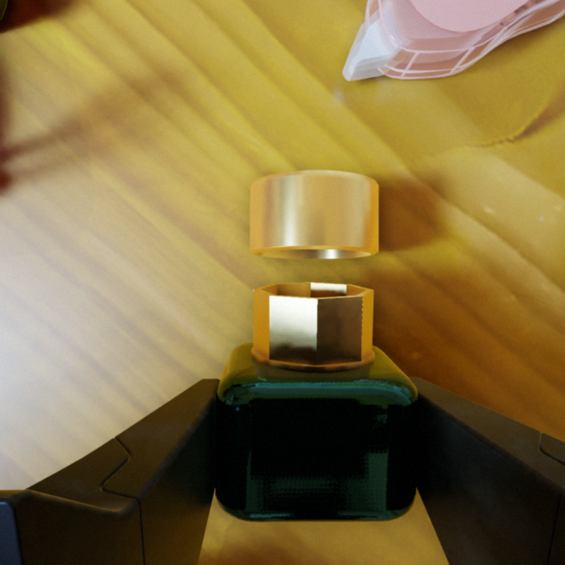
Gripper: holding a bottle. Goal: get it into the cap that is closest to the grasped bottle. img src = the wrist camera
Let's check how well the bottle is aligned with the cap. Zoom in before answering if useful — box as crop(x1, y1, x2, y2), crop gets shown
crop(140, 170, 490, 520)
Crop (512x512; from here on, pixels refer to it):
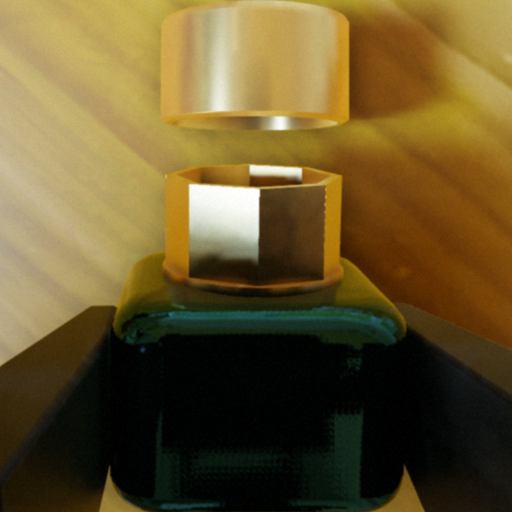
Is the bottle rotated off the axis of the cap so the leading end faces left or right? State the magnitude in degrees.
Right, 1°
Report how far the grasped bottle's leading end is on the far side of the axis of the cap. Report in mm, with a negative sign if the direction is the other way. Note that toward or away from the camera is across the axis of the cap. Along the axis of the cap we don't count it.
-12.6
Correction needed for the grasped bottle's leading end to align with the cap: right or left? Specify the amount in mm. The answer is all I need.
0.0 mm
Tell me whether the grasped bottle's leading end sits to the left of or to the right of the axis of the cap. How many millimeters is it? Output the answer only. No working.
0.0 mm
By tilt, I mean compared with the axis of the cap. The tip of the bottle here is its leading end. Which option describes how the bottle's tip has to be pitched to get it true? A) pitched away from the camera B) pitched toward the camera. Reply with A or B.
A
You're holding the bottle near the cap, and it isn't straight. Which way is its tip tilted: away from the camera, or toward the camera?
toward
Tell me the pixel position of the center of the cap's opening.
(253, 123)
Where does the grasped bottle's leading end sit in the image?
(253, 172)
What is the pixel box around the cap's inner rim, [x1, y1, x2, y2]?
[171, 116, 336, 130]
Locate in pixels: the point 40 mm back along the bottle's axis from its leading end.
(247, 436)
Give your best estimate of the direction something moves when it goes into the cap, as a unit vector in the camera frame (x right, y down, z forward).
[0.01, -1.00, 0.03]
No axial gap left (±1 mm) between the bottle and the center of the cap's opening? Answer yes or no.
No
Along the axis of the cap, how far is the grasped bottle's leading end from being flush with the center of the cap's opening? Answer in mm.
8.1 mm
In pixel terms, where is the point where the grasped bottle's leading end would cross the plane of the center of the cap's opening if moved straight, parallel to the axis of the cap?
(254, 116)
